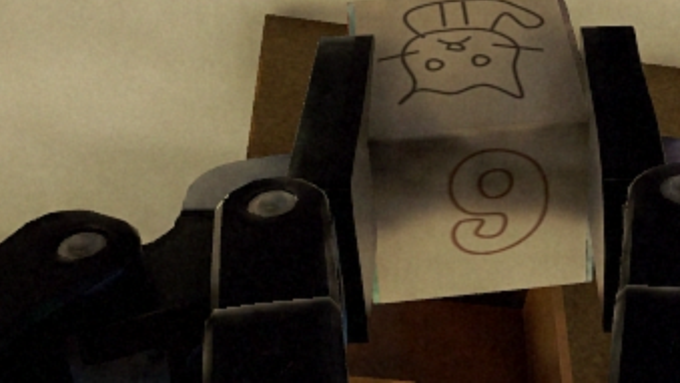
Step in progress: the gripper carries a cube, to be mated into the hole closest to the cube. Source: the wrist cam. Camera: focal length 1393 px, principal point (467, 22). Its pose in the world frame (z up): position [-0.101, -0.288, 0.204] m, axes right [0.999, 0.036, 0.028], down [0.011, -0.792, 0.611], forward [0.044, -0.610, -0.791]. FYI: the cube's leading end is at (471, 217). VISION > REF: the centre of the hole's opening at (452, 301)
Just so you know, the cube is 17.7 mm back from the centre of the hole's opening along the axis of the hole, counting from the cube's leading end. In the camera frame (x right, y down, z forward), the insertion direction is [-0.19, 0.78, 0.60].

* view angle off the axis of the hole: 42.3 degrees
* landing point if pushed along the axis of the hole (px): (448, 300)

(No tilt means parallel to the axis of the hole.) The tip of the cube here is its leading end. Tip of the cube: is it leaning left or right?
Right.

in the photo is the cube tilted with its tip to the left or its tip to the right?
right

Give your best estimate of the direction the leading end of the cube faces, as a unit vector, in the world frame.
[0.07, -1.00, 0.01]

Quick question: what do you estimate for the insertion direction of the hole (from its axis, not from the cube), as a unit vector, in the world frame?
[-0.15, -0.99, 0.00]

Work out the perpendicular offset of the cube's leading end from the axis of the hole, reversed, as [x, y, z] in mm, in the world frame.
[0.5, -0.1, 0.1]

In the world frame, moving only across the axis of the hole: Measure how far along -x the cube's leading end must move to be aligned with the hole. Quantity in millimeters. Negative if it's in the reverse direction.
-0.5

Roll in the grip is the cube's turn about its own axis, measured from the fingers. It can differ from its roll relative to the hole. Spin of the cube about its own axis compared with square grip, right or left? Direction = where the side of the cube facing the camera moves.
right

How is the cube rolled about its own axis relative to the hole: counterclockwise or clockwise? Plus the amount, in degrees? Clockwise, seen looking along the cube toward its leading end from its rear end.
counterclockwise, 4.2 degrees

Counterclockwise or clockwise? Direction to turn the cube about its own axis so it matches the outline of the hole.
clockwise
